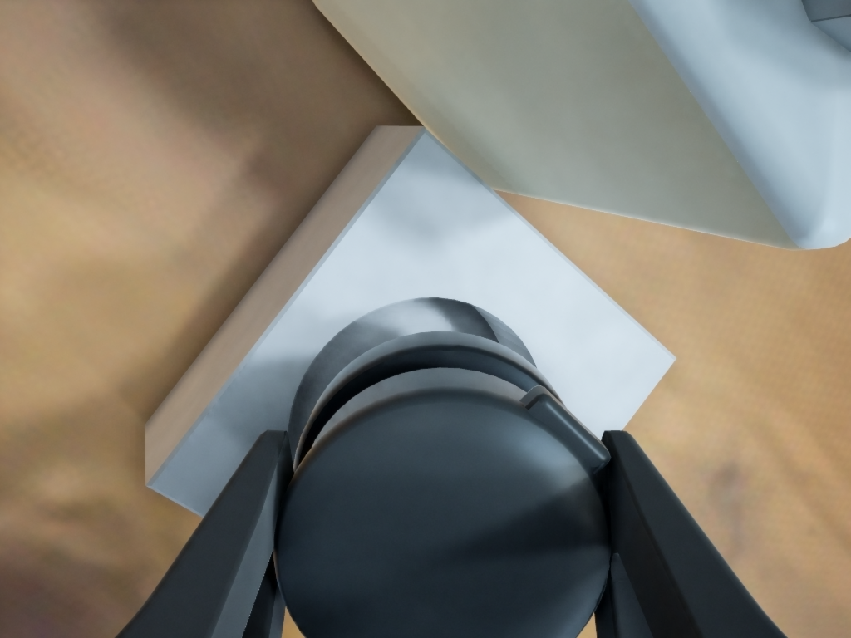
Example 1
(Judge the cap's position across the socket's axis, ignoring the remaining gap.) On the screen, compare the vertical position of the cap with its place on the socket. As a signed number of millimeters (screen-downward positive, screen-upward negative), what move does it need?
-3.5 mm
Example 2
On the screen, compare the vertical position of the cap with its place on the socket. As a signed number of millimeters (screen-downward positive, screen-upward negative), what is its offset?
+3.5 mm
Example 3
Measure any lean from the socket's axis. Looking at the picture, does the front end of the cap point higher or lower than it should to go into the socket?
lower
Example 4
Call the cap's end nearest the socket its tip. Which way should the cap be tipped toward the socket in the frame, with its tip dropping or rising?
rising
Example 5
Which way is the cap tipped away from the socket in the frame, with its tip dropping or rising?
dropping
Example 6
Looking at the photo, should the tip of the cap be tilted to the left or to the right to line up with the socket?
To the left.
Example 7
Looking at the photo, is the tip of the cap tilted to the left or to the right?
To the right.
